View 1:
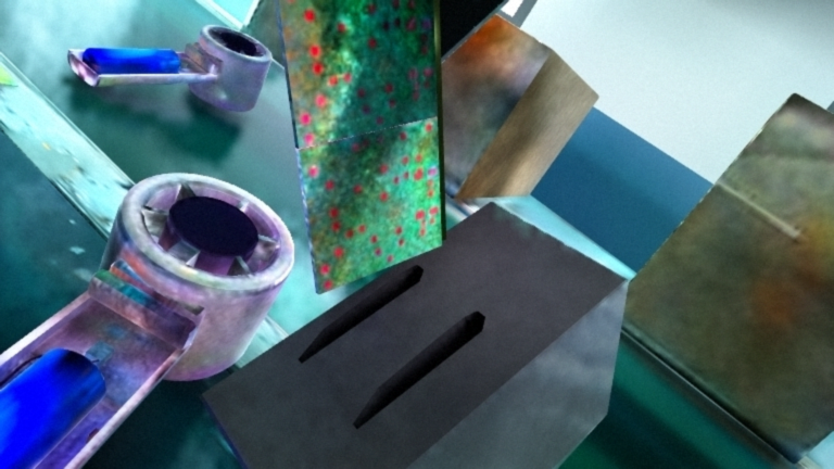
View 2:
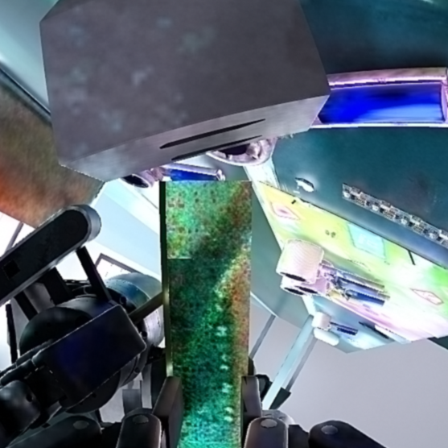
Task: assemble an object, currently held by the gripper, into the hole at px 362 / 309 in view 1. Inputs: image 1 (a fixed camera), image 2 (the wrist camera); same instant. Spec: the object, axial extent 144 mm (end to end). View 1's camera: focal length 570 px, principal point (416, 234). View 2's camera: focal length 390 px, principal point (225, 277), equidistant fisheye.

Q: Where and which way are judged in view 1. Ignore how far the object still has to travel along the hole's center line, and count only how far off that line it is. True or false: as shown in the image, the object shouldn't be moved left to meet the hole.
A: False
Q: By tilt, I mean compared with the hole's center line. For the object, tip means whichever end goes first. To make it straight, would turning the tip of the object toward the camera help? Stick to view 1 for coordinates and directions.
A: No
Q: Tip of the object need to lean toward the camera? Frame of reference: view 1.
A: No
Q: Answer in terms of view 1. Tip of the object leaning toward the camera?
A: Yes
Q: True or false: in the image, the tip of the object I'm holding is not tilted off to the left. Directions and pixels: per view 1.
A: False
